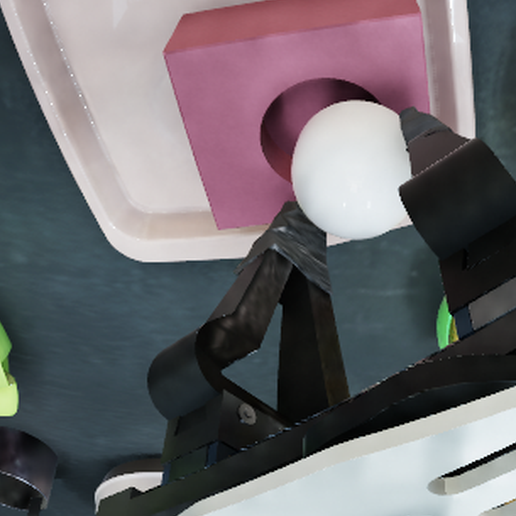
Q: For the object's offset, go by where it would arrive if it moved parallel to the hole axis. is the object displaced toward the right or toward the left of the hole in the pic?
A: toward the right
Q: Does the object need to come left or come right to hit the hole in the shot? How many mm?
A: Left, 10 mm
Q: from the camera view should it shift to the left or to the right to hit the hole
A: to the left
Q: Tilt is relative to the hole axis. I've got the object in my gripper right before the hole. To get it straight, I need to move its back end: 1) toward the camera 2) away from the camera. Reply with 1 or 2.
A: 2
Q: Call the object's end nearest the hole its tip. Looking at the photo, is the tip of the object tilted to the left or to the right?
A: To the right.
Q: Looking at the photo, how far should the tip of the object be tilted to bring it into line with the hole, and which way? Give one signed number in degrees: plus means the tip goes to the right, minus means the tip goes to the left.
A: -7°
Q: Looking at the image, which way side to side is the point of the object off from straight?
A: Right
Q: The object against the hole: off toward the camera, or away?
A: away
